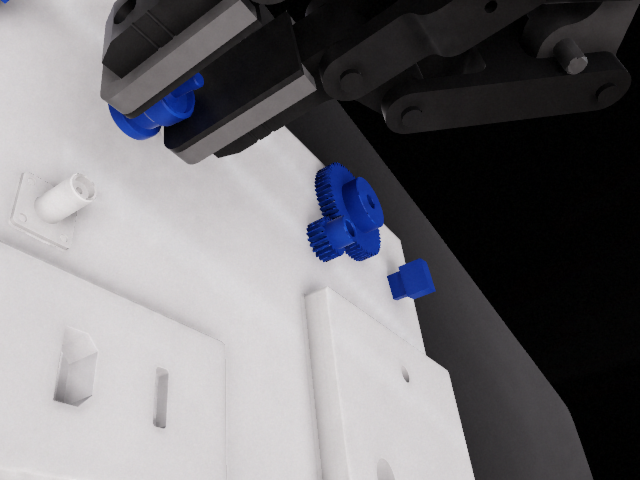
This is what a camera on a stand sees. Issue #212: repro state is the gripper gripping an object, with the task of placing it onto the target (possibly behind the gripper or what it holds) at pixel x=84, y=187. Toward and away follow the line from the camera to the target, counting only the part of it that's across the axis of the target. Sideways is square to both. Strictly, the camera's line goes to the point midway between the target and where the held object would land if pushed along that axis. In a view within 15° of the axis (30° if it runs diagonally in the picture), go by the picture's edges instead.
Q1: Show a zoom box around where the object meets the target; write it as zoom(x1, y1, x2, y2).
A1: zoom(0, 60, 270, 330)
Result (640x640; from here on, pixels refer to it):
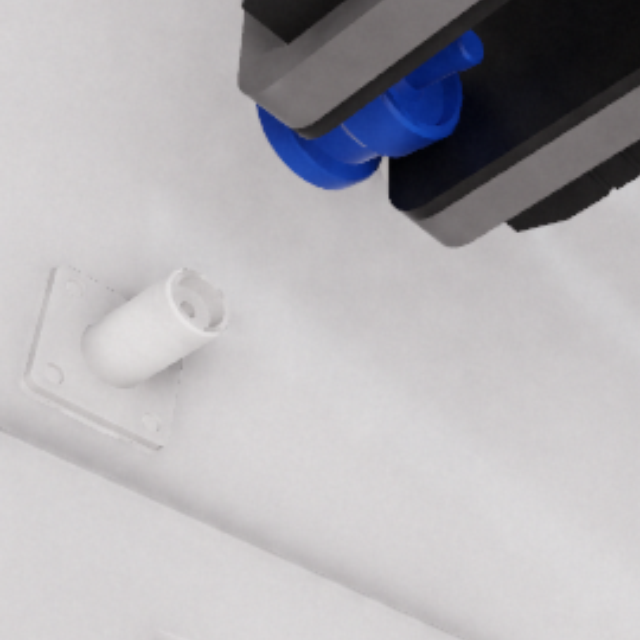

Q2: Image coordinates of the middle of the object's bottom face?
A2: (311, 123)

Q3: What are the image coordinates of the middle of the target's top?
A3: (200, 301)

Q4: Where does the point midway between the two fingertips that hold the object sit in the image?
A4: (404, 75)

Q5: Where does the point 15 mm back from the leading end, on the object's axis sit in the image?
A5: (420, 69)

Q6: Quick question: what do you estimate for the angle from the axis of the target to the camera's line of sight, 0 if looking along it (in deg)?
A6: 49.4

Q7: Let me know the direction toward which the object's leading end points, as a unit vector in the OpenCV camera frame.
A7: [-0.85, 0.23, 0.47]

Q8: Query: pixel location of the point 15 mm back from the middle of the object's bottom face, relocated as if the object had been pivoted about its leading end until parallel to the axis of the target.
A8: (421, 50)

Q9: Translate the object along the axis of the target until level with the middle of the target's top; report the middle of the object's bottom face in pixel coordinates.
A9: (137, 239)

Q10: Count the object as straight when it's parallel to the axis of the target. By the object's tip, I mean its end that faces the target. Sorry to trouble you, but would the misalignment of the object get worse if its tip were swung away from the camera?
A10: Yes

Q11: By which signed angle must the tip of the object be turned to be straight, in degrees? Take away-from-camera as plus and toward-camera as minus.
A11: -7.6°

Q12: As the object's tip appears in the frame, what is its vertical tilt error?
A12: Tip tilted up

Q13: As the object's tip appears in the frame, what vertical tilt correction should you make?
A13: Tip tilted down

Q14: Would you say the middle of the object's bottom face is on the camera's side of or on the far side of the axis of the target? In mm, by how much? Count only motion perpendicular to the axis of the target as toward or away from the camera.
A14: 2 mm to the camera's side

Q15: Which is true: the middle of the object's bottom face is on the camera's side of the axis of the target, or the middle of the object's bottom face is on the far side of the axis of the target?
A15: camera's side

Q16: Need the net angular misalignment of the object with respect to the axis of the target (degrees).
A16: 9.5
